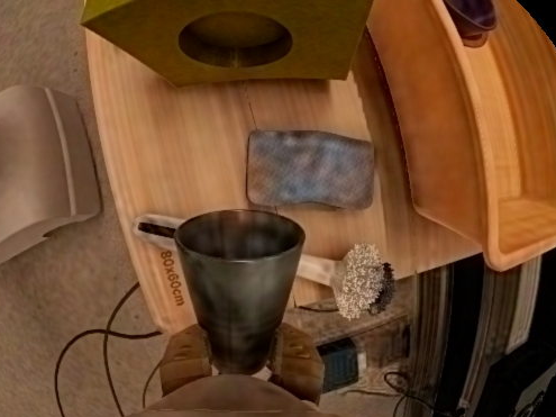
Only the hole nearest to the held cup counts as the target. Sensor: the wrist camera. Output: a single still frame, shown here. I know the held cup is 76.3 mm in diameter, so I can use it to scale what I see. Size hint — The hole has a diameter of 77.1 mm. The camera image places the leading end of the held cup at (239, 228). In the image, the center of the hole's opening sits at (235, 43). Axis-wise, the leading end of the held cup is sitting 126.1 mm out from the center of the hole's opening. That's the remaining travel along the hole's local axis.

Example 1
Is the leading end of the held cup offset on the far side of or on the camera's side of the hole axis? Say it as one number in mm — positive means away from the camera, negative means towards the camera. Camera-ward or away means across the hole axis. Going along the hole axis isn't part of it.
-17

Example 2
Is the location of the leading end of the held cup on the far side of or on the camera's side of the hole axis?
camera's side

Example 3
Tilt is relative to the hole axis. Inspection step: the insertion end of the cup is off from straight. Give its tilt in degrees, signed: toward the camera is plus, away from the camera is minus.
14°

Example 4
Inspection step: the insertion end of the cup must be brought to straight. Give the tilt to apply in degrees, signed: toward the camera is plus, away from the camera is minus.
-14°
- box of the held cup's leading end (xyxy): [173, 208, 305, 260]
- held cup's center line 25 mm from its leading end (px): (239, 266)
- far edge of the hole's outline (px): (235, 67)
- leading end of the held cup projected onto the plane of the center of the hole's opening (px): (242, 30)
